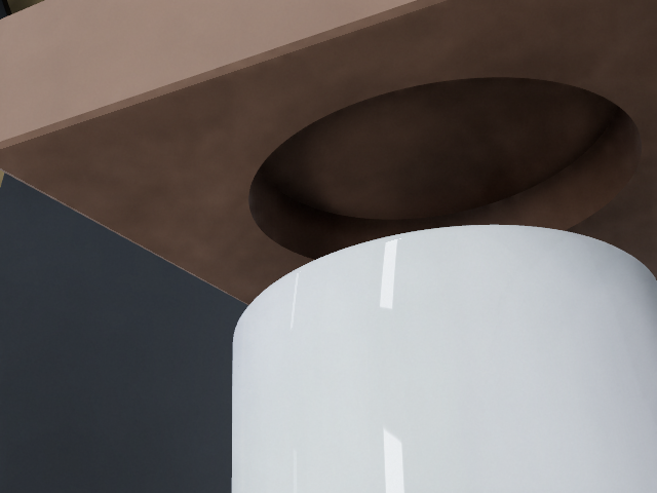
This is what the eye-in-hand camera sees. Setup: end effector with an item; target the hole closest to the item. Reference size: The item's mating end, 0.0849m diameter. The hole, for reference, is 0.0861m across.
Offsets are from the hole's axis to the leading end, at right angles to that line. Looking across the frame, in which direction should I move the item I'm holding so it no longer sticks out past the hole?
To the right.
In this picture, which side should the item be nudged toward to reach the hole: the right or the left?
It should be nudged toward the right.
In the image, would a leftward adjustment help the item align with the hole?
No
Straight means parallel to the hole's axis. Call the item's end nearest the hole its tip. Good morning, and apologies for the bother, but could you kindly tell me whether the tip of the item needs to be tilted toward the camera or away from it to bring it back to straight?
Toward
